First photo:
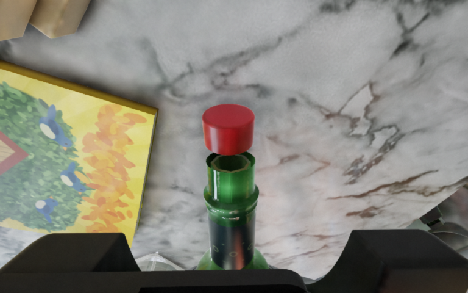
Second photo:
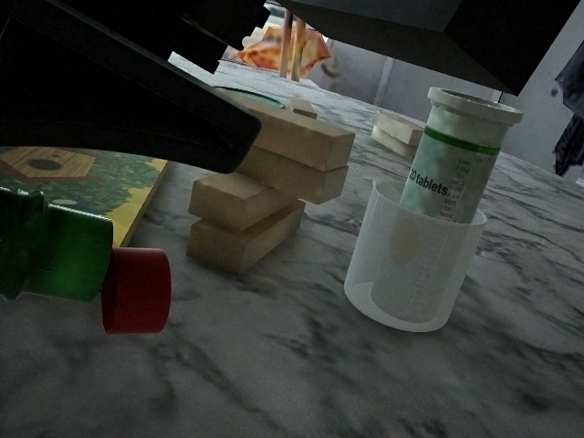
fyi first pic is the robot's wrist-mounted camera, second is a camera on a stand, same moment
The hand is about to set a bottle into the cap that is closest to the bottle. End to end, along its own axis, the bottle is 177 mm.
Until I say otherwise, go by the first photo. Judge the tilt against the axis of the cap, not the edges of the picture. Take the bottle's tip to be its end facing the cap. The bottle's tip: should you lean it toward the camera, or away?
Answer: toward
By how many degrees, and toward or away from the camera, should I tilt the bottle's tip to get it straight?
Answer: 12 degrees, toward the camera.
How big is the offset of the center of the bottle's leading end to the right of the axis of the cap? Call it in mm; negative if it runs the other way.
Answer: 0.6
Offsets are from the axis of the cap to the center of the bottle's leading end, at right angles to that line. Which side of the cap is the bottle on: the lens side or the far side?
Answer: the lens side
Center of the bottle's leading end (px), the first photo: [230, 159]
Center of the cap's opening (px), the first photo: [228, 140]
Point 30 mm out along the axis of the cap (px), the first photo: [229, 183]
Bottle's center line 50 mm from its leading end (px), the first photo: [232, 238]
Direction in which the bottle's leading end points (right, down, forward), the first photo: [-0.01, -0.91, -0.42]
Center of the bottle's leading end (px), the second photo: [97, 259]
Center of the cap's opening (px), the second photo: [109, 290]
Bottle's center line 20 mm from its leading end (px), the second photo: [13, 242]
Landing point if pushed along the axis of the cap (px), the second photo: [113, 260]
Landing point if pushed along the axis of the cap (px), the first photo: [230, 152]
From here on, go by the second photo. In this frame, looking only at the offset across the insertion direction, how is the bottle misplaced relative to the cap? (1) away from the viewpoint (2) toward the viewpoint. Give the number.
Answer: 2
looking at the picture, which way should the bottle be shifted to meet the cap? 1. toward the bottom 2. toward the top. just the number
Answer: 1
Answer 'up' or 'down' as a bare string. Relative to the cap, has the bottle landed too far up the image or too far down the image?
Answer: up
